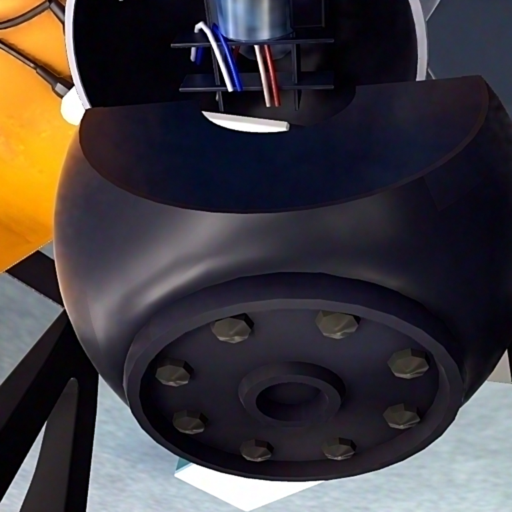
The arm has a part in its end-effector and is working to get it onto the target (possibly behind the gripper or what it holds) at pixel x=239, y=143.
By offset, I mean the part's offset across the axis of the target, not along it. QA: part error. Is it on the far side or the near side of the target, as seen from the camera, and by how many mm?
Near side, 6.1 mm
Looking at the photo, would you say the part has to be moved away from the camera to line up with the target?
Yes
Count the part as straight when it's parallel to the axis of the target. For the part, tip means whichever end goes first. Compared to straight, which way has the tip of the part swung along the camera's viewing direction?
Away from the camera
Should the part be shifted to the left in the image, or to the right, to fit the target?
It should be shifted to the left.
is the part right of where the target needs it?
yes
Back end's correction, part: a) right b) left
b
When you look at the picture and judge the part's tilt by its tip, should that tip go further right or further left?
The tip should go further right.
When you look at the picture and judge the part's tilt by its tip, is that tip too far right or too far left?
The tip is too far left.
